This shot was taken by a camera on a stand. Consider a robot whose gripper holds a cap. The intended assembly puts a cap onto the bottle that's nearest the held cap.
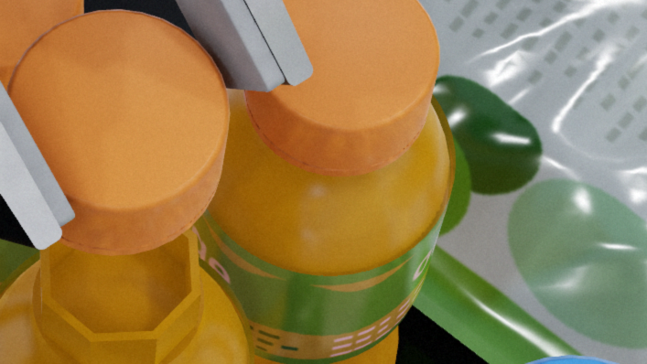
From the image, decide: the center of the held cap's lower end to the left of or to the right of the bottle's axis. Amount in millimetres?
2.0 mm left
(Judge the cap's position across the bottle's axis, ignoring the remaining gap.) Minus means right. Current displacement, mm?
2.0 mm
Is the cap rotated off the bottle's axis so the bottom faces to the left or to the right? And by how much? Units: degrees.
1° left
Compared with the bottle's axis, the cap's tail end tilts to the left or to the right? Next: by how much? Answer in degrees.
1° right
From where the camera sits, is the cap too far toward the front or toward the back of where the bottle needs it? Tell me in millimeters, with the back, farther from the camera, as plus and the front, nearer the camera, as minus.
+2.4 mm
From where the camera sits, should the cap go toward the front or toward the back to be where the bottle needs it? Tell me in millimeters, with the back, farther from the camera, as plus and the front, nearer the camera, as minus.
-2.4 mm
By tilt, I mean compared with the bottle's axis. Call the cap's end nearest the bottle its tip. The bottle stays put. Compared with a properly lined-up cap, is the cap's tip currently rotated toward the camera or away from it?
The tip is rotated 3° away from the camera.
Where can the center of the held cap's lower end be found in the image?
(113, 154)
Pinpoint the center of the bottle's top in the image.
(120, 267)
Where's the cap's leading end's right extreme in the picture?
(222, 161)
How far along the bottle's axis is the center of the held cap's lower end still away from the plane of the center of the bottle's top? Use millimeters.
35.9 mm
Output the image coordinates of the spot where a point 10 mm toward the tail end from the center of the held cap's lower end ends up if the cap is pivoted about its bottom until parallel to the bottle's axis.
(114, 124)
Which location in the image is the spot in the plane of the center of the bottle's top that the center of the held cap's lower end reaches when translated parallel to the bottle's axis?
(108, 253)
